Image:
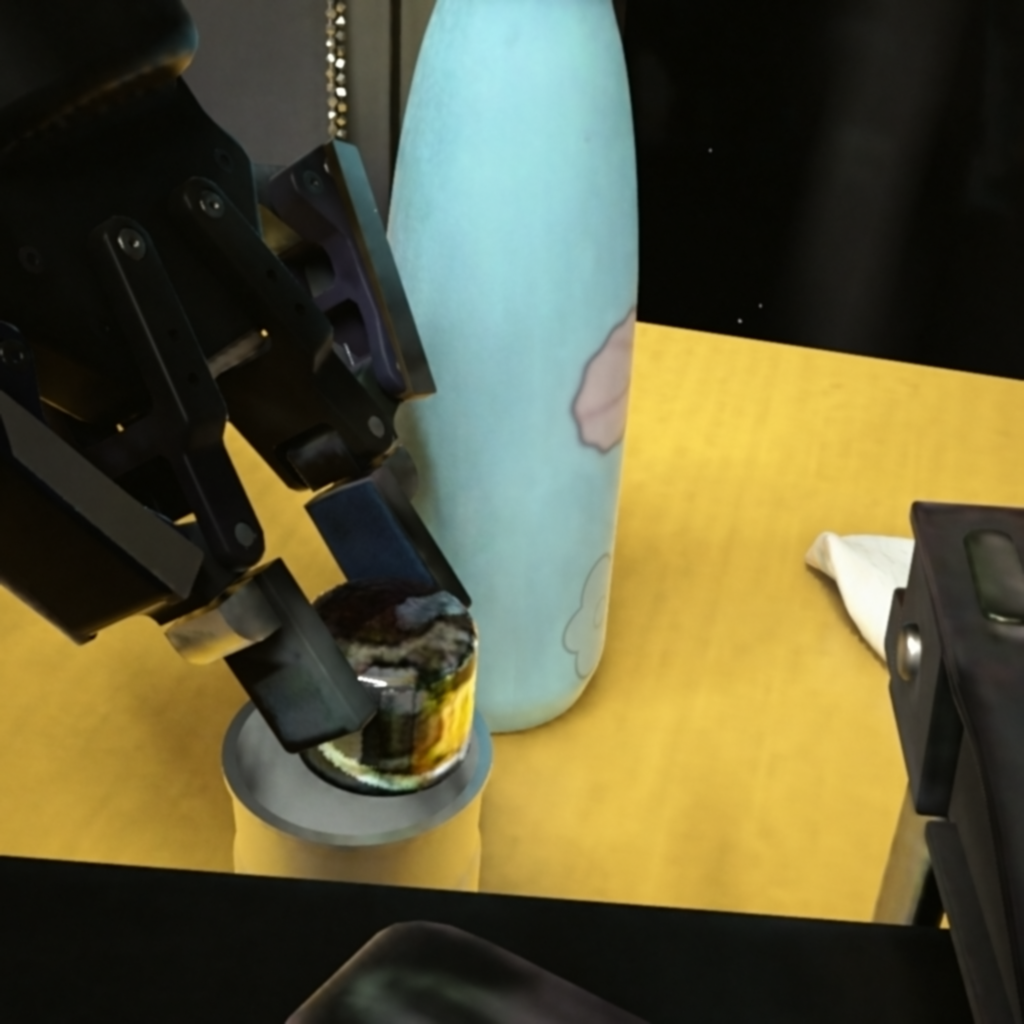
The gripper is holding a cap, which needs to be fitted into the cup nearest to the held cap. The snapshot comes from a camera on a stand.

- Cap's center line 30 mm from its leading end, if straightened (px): [383, 627]
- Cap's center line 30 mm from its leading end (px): [384, 627]
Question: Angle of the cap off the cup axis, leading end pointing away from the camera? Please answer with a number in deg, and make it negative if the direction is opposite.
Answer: 0
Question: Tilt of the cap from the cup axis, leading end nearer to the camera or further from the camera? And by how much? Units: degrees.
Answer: 0°
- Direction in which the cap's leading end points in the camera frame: [-0.05, 0.83, 0.55]
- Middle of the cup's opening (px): [358, 750]
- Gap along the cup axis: 2.7 mm
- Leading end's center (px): [383, 738]
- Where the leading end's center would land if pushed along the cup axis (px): [383, 748]
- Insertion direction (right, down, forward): [-0.05, 0.83, 0.56]
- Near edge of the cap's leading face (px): [383, 799]
